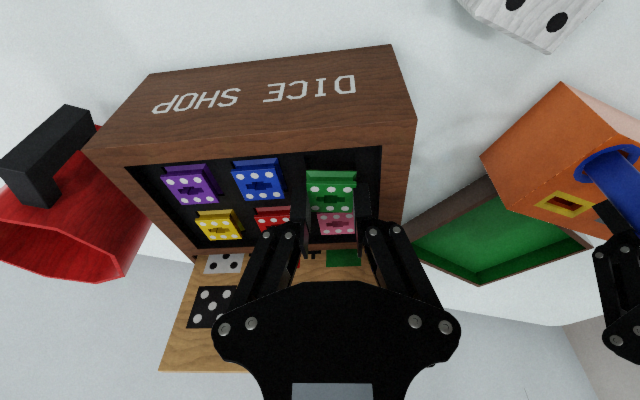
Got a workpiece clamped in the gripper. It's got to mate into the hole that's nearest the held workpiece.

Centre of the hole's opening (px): (331, 172)
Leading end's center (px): (330, 183)
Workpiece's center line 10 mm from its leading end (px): (330, 197)
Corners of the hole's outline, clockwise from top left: (303, 155), (355, 151), (356, 187), (311, 190)
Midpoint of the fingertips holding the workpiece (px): (330, 195)
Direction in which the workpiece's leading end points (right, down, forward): [0.02, -0.80, 0.60]
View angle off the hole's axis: 44°
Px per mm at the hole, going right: 1.7
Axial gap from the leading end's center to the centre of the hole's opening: 9 mm
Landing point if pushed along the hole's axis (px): (330, 172)

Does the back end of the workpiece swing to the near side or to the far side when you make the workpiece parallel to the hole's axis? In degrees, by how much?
Near side, 4°

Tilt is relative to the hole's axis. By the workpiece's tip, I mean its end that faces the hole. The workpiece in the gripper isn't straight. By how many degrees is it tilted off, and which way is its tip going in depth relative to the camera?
4°, tip toward the camera

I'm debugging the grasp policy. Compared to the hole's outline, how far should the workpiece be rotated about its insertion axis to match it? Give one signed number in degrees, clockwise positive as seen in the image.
-8°

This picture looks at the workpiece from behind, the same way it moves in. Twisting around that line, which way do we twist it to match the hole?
Counterclockwise.

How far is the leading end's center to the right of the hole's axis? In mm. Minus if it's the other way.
0

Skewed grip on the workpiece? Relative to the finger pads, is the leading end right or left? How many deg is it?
0°

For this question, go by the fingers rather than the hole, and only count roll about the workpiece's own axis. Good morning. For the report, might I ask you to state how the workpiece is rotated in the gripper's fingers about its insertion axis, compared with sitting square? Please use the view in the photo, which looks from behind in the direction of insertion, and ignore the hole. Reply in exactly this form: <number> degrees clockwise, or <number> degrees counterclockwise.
6 degrees clockwise

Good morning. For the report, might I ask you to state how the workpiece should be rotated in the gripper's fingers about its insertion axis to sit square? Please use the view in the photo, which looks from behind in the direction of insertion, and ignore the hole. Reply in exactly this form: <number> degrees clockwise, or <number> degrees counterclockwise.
6 degrees counterclockwise
